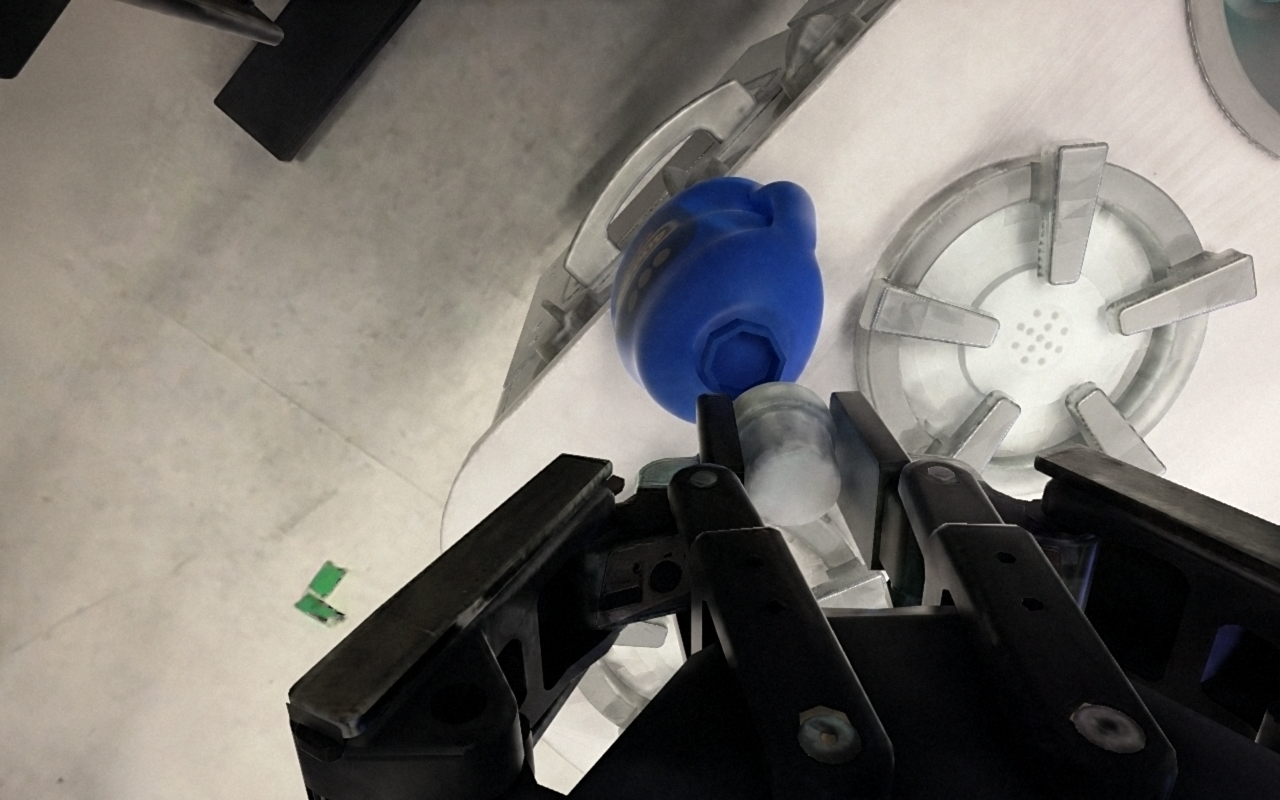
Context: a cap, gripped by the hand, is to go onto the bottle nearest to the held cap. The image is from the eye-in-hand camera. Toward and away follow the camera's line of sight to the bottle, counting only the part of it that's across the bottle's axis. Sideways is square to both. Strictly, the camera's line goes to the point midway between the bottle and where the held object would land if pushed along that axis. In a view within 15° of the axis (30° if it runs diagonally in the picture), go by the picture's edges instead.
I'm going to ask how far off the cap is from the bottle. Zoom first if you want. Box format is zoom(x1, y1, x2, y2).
zoom(670, 260, 920, 510)
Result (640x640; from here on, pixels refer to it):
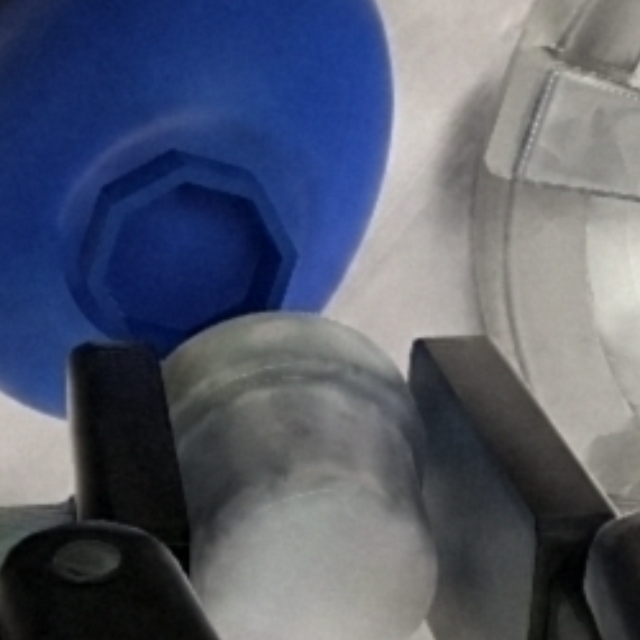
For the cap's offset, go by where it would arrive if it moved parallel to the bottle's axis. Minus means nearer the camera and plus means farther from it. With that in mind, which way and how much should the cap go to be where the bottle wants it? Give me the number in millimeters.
-11.4 mm
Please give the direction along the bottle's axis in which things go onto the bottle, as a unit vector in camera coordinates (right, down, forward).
[-0.06, -0.34, 0.94]
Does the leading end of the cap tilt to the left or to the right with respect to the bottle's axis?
Right
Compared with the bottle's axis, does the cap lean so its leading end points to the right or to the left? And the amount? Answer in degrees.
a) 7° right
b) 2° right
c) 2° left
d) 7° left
a
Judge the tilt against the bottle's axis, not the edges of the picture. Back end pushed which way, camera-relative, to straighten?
Toward the camera.
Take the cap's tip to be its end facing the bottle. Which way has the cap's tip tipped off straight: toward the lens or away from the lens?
Toward the lens, by 5°.
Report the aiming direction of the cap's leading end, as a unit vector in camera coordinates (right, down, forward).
[0.00, -0.47, 0.88]
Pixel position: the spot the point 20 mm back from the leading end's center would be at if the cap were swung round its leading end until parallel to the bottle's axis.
[327, 529]
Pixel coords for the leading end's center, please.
[270, 433]
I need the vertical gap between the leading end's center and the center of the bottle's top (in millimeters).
14.4 mm
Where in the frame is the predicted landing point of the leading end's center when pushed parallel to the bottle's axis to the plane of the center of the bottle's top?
[236, 376]
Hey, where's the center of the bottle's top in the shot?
[192, 270]
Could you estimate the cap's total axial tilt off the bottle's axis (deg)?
9°
